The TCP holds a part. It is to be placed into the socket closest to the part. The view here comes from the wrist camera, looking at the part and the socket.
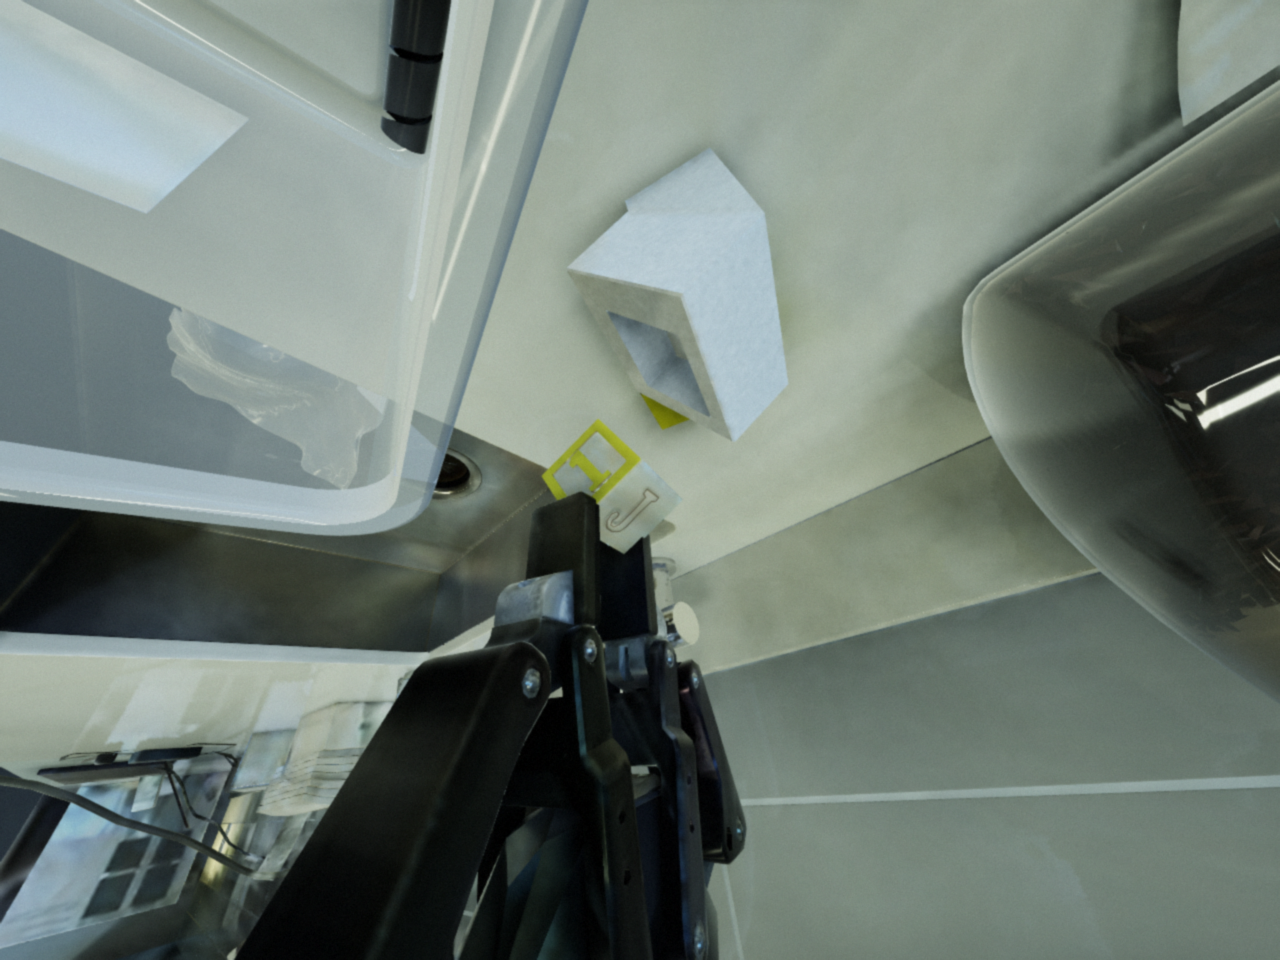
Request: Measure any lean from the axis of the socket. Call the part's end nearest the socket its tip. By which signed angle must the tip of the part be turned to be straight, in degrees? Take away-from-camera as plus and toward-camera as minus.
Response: +9°
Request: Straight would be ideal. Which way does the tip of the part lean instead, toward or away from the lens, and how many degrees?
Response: Toward the lens, 9°
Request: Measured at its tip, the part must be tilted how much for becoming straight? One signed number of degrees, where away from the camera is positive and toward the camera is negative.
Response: +9°
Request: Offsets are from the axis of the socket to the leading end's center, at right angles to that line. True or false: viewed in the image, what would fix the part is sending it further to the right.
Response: False
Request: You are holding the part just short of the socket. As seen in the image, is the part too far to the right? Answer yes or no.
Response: Yes
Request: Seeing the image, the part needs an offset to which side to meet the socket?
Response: The left
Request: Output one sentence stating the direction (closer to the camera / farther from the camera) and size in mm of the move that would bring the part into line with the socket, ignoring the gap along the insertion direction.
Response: Move it 9.9 mm closer to the camera.
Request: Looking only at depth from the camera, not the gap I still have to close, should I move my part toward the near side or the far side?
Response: Toward the near side.
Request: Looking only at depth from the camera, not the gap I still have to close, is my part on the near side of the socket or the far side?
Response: It's on the far side.
